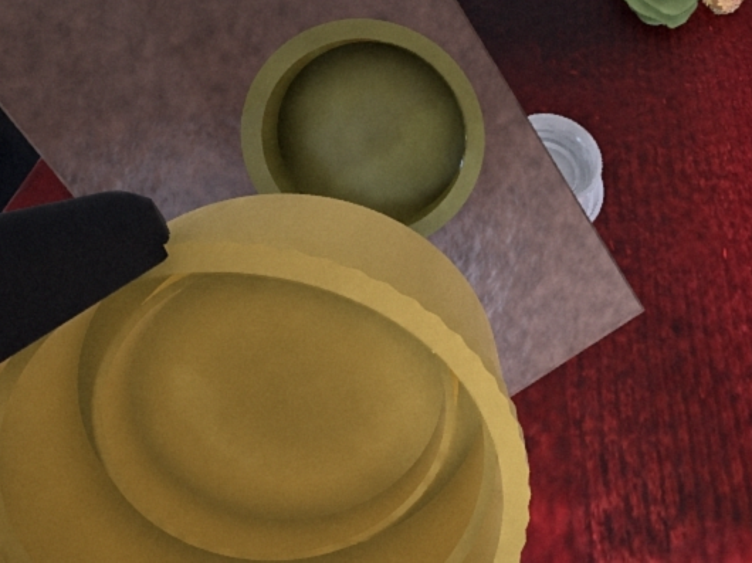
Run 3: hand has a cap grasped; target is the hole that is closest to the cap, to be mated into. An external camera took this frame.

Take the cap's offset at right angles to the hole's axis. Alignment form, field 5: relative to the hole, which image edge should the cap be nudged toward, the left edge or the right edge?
Left edge
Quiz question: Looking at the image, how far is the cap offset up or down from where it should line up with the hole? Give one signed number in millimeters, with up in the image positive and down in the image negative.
-12.2 mm
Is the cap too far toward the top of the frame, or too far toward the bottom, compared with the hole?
Too far toward the bottom
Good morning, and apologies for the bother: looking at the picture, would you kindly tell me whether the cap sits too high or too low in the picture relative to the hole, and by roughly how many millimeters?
Too low, by 12.2 mm
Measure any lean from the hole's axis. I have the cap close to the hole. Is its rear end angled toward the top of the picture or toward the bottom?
Bottom
